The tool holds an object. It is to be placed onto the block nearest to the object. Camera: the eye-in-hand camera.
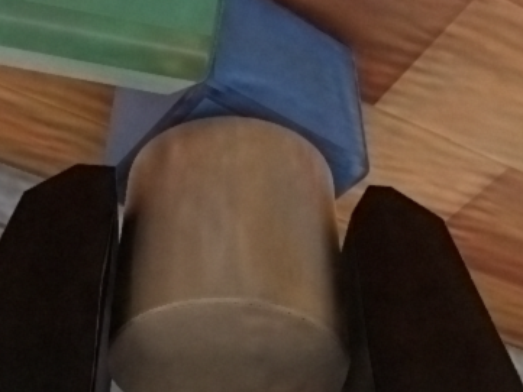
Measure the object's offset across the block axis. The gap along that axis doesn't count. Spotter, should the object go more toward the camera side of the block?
No
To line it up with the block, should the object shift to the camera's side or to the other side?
the other side
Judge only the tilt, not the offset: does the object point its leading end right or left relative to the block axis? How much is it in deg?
0 degrees
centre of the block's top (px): (231, 186)
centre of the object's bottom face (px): (230, 185)
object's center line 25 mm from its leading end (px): (227, 342)
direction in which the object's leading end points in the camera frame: [0.05, -0.66, 0.75]
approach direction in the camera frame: [0.05, -0.65, 0.75]
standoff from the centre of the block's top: 1.9 mm
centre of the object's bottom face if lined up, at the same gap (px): (231, 196)
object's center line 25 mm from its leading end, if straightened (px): (226, 342)
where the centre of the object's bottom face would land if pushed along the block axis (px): (230, 175)
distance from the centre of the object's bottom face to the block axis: 2.4 mm
